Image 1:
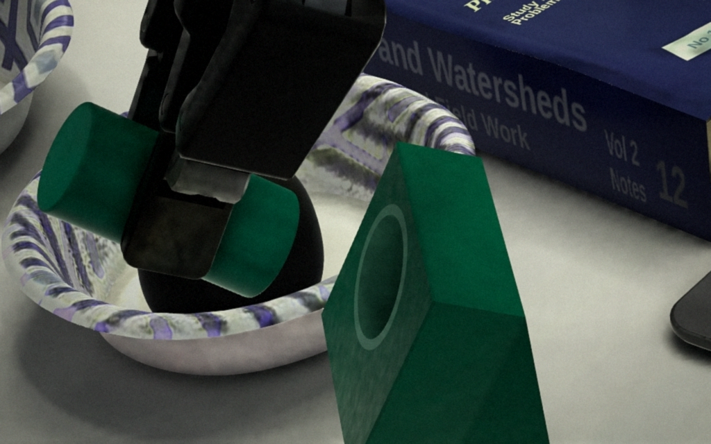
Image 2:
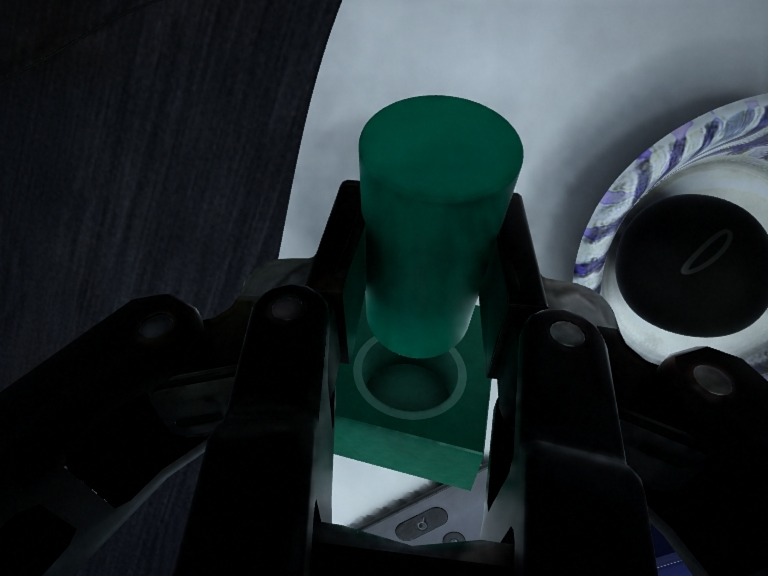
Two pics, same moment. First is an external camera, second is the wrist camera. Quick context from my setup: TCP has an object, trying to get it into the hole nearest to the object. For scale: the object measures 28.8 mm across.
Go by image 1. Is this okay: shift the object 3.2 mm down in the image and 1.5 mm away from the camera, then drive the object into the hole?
Not yet. Tilt the object's rear end 12° down in the image and 7° away from the camera, pivoting on its leading end. Then make that move, and guide it straight in.
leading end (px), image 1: (269, 244)
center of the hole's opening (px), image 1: (380, 276)
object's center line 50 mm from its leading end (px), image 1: (92, 168)
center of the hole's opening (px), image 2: (409, 369)
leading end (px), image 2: (417, 312)
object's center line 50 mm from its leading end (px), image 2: (436, 175)
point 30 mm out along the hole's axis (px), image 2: (417, 304)
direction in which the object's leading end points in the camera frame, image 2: [-0.01, 0.56, 0.83]
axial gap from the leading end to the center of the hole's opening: 30.5 mm
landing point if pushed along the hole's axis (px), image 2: (410, 377)
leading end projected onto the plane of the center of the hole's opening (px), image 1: (384, 264)
